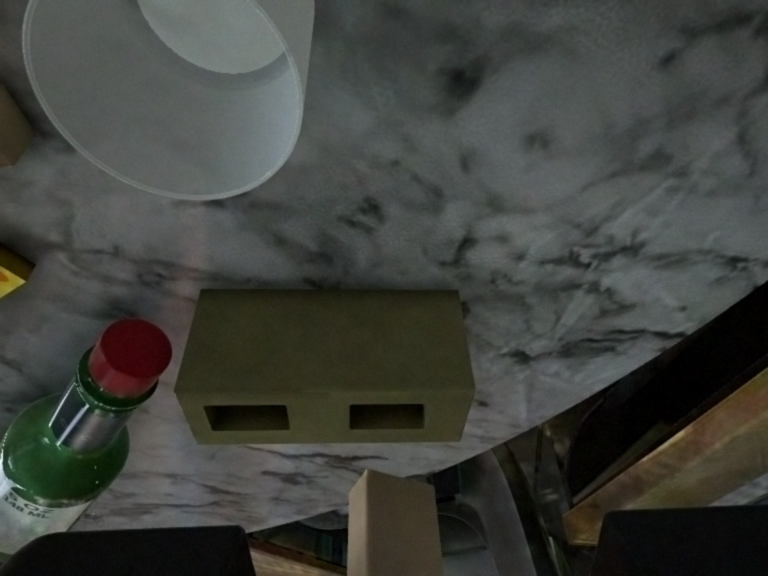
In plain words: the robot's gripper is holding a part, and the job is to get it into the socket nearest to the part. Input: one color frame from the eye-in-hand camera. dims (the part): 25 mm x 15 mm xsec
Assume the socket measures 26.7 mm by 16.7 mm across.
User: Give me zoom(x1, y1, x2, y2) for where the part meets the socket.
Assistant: zoom(230, 266, 540, 576)
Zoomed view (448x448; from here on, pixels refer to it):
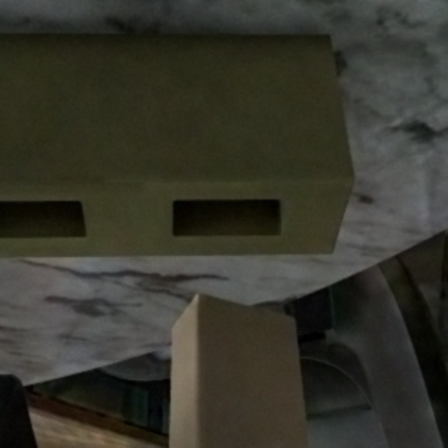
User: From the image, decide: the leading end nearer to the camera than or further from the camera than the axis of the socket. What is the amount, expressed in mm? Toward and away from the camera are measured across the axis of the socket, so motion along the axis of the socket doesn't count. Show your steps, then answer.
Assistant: Leading end at (233, 321), socket at (229, 218)
Gap along the axis ≈ 18.3 mm
Pushed straight in, it lands at (230, 248)
Its miss has a component of 30.2 px further from the camera
Scale that way ≈ 2.05 px/mm
Offset = 30.2 / 2.05 = 14.7 mm
Answer: Further, 14.7 mm
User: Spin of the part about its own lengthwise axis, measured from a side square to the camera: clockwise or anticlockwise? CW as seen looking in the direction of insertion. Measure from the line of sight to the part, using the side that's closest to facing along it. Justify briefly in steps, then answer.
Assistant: Across its leading end, its midline runs from (184, 309) to (281, 332)
Square to the camera, that would run from (179, 323) to (287, 319)
So it's rolled about 26° clockwise
Answer: Clockwise
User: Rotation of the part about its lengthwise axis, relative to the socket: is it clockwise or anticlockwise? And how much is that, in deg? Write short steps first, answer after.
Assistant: Across its leading end, its midline runs from (184, 309) to (281, 332)
Matched to the socket, that would run from (179, 321) to (287, 321)
So it's rolled about 23° clockwise
Answer: Clockwise, 23°
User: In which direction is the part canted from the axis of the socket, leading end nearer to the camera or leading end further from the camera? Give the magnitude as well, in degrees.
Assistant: Further, 10°
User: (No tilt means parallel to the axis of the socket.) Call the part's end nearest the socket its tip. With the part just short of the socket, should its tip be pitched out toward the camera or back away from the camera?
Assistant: Out toward the camera
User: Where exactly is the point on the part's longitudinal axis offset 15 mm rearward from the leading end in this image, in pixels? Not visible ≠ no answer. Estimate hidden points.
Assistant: (236, 383)
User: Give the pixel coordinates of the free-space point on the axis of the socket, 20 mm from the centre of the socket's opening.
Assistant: (233, 300)
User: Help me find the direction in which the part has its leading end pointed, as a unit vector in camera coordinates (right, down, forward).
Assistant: [-0.02, -0.61, 0.80]
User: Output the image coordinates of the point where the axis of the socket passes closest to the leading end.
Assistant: (232, 293)
